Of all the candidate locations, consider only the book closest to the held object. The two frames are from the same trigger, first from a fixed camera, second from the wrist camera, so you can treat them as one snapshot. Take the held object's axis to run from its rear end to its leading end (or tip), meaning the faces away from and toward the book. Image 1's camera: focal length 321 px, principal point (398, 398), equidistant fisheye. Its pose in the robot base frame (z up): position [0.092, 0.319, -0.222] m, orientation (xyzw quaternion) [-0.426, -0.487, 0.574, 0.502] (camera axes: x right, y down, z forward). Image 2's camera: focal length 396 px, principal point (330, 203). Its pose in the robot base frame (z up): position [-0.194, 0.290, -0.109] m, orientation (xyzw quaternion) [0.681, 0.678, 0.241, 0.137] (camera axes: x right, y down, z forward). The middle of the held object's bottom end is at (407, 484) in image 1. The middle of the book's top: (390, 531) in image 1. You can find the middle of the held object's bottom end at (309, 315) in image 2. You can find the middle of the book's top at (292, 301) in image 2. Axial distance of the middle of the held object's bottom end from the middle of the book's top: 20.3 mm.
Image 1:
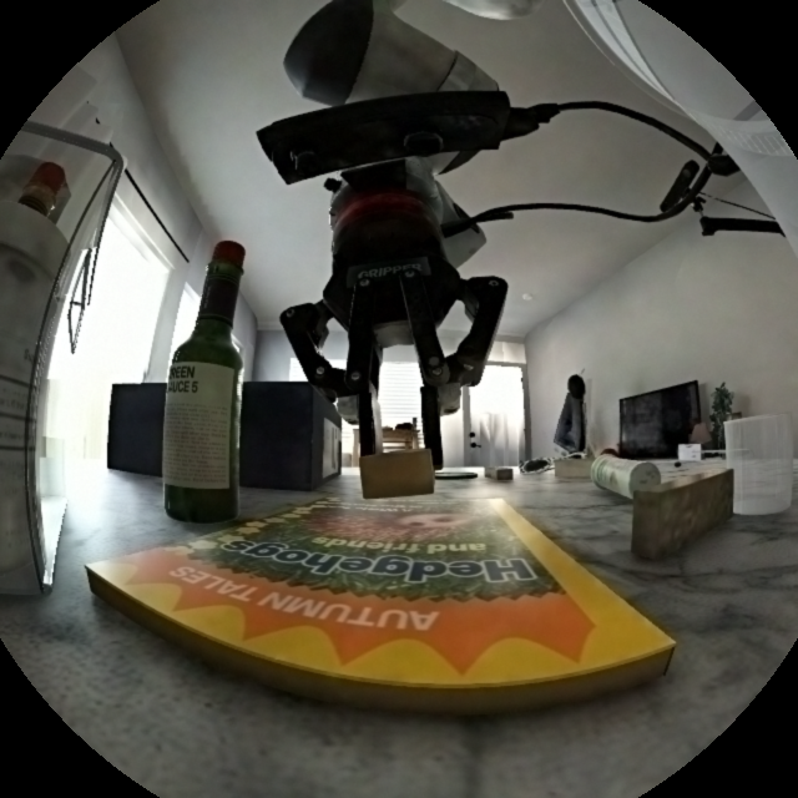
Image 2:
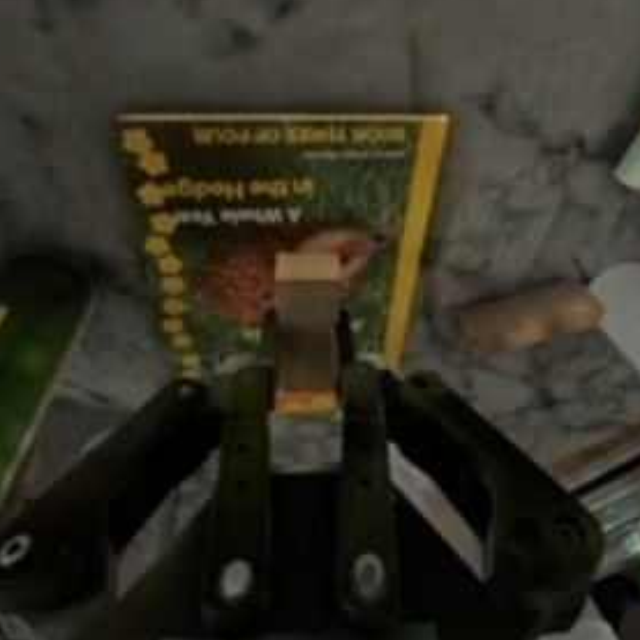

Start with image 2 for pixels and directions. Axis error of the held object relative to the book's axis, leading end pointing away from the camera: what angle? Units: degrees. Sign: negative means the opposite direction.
-1

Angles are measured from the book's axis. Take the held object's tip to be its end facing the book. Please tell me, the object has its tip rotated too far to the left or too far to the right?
Too far to the right.

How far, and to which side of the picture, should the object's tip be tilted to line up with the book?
6° to the left

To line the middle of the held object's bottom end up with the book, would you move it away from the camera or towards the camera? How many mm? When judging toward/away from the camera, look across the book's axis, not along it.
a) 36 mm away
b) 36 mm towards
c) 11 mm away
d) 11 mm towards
c

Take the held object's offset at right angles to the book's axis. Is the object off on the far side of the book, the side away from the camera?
No

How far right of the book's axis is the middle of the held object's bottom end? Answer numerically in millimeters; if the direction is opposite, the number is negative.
+7

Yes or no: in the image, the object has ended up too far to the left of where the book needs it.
No

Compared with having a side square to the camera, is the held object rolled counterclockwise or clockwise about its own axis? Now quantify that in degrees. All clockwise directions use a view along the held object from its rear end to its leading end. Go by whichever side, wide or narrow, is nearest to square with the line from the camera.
counterclockwise, 1°
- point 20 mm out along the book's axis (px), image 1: (390, 487)
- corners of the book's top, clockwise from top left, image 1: (83, 565), (328, 496), (503, 498), (678, 643)
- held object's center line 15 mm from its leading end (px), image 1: (404, 452)
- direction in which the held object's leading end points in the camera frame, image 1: [0.11, 0.98, -0.15]
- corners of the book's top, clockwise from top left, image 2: (112, 119), (451, 120), (391, 401), (185, 423)
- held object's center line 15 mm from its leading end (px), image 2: (308, 342)
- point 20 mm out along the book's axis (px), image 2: (295, 332)
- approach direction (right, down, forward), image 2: [-0.14, -0.51, 0.85]
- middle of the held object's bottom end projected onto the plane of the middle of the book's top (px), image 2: (305, 284)
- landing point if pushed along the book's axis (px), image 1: (407, 526)
